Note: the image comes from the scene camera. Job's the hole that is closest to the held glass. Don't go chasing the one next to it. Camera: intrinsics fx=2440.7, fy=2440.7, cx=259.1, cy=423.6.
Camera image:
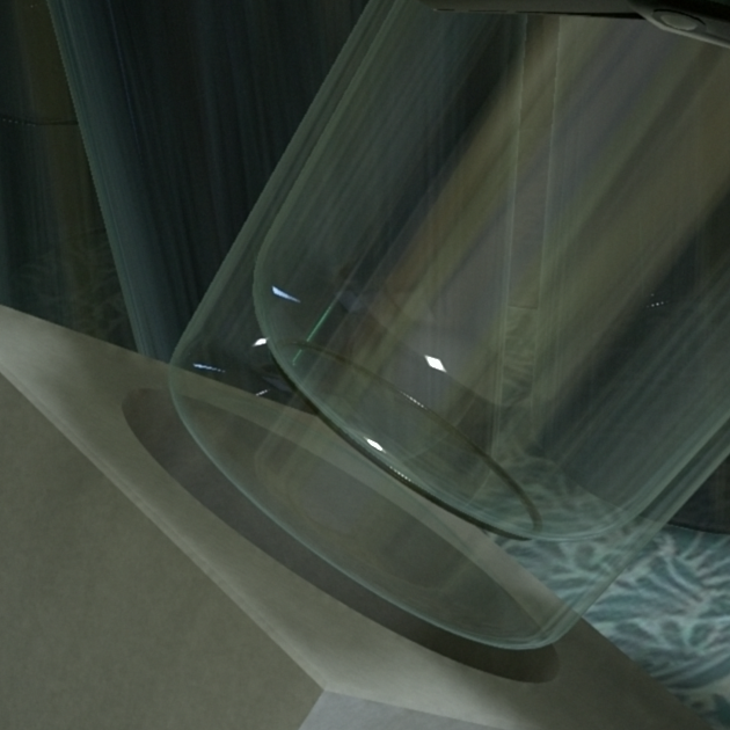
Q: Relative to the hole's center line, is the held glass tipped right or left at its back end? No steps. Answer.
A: Right

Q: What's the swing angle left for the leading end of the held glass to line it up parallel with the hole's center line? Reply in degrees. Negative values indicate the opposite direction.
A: -2.8

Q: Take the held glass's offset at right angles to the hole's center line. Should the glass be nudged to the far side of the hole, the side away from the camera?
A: No

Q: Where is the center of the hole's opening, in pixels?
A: (342, 530)

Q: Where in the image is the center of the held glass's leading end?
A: (354, 512)

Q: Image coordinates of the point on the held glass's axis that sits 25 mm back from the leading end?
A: (462, 361)

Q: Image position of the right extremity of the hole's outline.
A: (560, 669)

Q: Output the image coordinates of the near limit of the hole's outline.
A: (309, 582)

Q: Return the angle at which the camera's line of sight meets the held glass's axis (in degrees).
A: 75.2

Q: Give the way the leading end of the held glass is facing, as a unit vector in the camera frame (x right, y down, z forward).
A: [-0.55, 0.80, 0.25]

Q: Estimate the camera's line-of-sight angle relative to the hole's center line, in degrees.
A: 77.4

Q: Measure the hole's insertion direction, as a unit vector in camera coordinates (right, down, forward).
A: [-0.52, 0.83, 0.20]

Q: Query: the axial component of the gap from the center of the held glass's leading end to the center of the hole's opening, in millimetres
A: 3

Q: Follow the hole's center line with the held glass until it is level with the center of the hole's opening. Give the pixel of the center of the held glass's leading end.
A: (344, 527)

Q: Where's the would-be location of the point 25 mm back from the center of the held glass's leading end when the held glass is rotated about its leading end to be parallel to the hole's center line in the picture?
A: (455, 355)
